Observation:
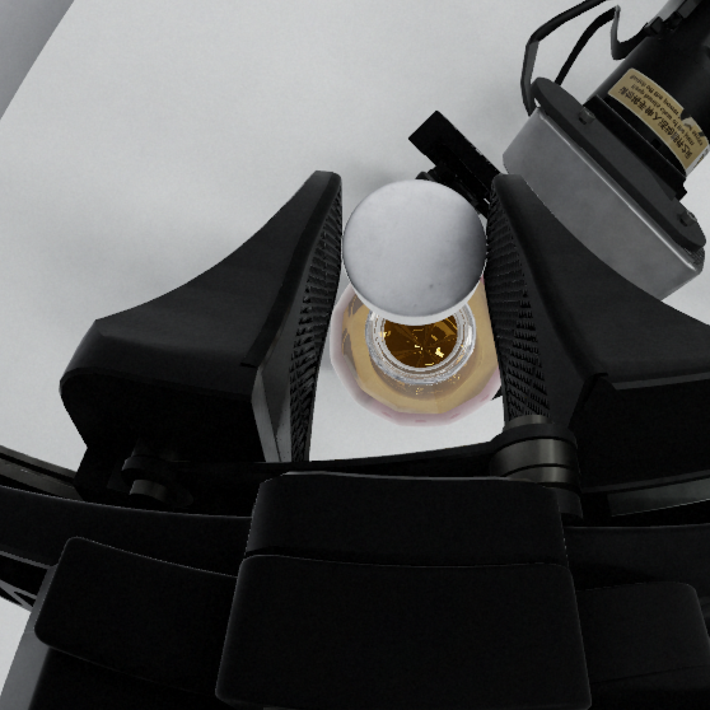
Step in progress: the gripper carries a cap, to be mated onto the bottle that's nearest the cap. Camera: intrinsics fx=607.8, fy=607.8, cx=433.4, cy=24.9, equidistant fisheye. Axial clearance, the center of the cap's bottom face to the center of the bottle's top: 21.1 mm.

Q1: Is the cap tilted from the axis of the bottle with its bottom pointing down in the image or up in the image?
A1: Down
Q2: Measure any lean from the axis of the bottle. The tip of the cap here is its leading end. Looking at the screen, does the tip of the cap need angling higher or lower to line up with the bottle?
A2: Higher
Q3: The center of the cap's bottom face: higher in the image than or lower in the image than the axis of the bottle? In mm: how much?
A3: 14.8 mm higher
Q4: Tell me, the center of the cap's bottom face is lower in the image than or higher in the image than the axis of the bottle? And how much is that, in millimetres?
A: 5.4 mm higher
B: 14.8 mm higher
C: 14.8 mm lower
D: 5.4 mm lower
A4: B
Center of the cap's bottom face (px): [414, 259]
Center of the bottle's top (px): [418, 330]
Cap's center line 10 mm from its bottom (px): [414, 247]
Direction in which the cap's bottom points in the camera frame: [-0.02, 0.60, 0.80]
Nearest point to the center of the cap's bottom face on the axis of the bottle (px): [417, 325]
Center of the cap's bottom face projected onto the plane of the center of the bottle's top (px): [416, 273]
